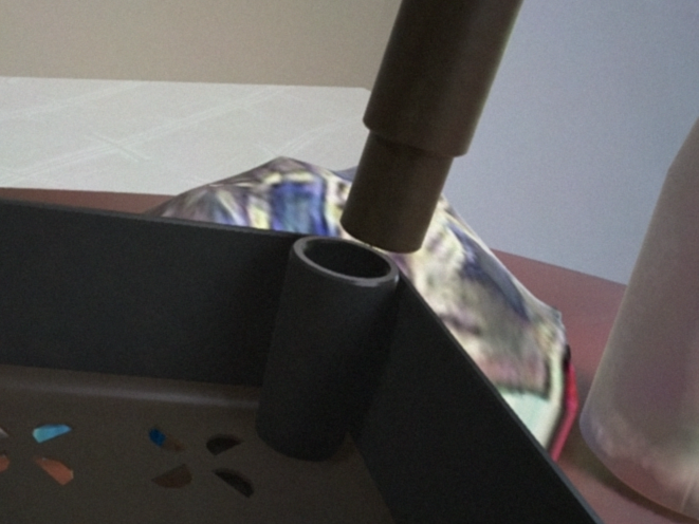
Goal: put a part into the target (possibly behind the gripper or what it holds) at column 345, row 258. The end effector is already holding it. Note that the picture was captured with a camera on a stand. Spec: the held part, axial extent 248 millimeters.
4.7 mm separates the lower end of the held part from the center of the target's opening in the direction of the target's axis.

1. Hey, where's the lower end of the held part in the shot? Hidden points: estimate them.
(379, 236)

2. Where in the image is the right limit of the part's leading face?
(420, 250)

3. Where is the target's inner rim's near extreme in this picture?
(341, 273)

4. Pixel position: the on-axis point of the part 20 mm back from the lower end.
(419, 119)

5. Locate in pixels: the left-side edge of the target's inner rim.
(303, 246)

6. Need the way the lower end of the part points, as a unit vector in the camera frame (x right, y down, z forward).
[-0.24, 0.92, 0.32]

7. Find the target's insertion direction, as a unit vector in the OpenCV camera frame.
[-0.18, 0.93, 0.34]

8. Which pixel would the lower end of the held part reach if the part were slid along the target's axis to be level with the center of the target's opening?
(371, 262)

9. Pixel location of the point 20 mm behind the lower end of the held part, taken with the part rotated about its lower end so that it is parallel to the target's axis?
(411, 118)

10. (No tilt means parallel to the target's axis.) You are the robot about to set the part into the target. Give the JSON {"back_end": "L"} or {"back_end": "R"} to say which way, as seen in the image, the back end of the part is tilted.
{"back_end": "R"}

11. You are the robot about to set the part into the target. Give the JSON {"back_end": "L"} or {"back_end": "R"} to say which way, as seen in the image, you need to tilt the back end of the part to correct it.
{"back_end": "L"}

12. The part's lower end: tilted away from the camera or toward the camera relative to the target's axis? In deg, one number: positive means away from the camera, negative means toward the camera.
-2

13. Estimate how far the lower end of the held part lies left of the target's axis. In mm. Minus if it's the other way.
-4

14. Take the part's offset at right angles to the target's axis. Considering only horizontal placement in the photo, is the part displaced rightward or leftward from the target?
It's displaced rightward.

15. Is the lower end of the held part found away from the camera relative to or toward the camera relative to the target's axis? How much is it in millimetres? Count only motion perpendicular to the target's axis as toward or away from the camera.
1 mm away
